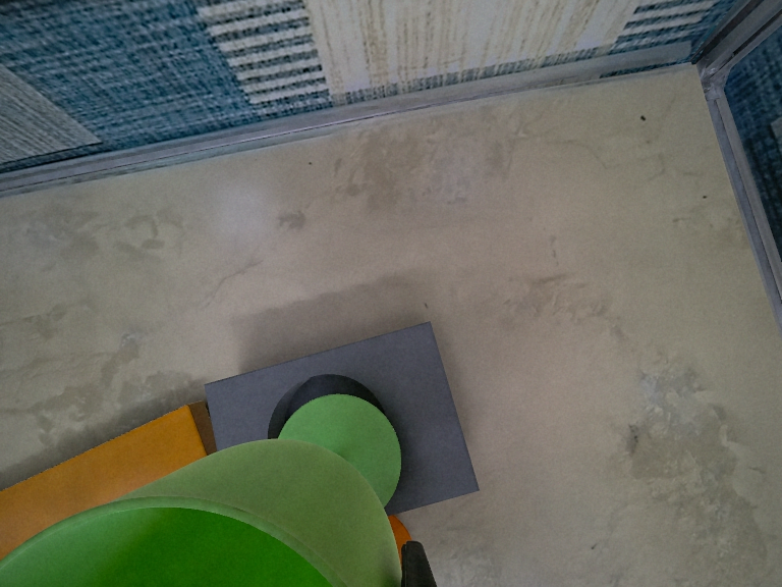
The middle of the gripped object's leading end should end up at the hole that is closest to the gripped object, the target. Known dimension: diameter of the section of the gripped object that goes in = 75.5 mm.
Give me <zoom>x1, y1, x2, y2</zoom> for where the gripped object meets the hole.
<zoom>160, 187, 560, 587</zoom>
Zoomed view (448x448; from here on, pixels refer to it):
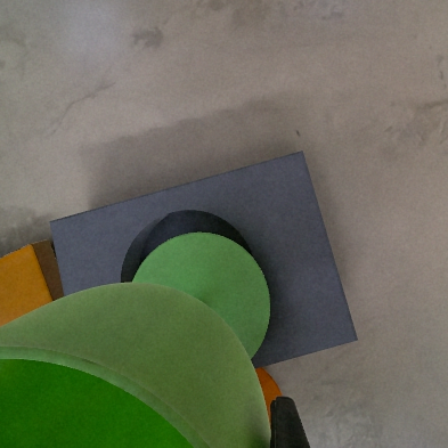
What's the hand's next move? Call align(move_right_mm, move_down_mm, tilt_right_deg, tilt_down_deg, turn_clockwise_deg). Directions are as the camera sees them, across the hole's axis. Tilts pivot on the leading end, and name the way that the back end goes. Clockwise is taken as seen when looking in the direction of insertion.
align(-8.5, -9.8, 0, 1, 0)
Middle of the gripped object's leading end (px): [199, 305]
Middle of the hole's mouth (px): [188, 280]
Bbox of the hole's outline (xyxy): [120, 209, 257, 353]
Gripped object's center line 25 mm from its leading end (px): [189, 321]
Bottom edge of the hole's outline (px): [186, 353]
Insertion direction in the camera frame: [0.03, 0.13, 0.99]
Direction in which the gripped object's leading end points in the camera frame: [0.03, 0.15, 0.99]
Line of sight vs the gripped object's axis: 18°
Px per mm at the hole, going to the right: 1.8
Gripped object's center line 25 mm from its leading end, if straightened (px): [189, 321]
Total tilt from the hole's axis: 1°
